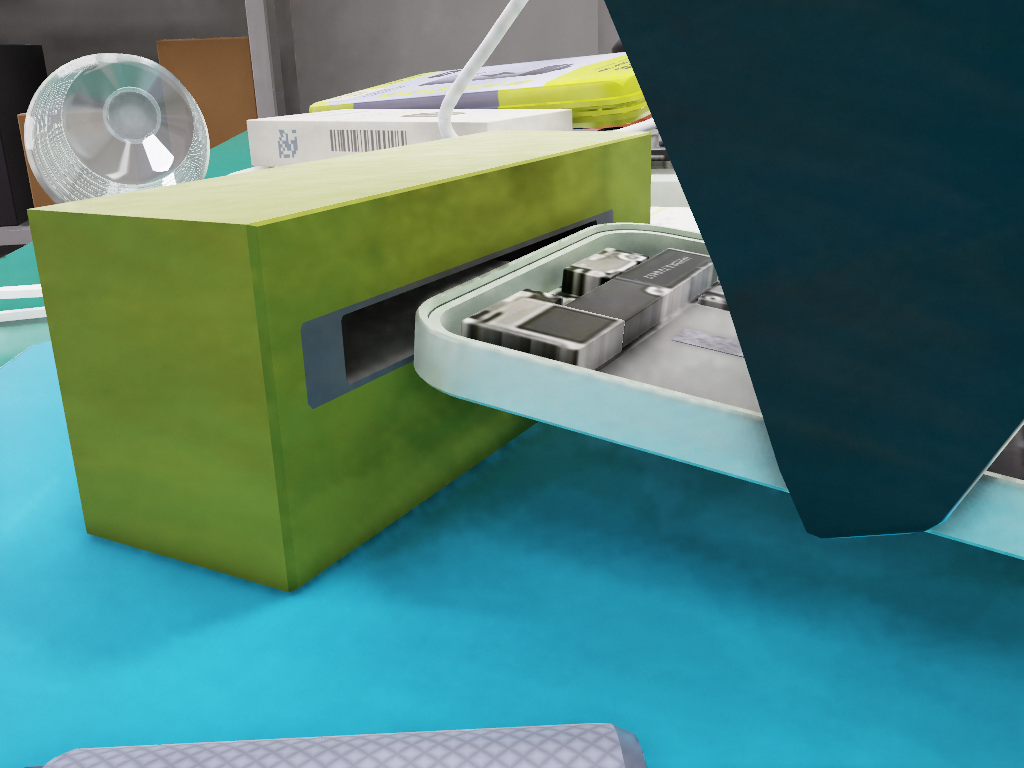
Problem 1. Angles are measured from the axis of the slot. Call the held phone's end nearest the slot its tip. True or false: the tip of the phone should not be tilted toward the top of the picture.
True
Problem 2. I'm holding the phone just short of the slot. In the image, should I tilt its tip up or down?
Down
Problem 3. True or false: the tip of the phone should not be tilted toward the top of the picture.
True
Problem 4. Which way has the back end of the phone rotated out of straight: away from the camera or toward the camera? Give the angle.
Away from the camera, 2°
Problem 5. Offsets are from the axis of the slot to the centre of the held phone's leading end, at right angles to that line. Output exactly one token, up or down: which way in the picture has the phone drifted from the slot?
up
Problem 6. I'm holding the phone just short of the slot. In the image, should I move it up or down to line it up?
down
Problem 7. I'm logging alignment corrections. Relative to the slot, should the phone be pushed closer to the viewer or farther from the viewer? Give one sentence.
It should be pushed closer to the viewer.
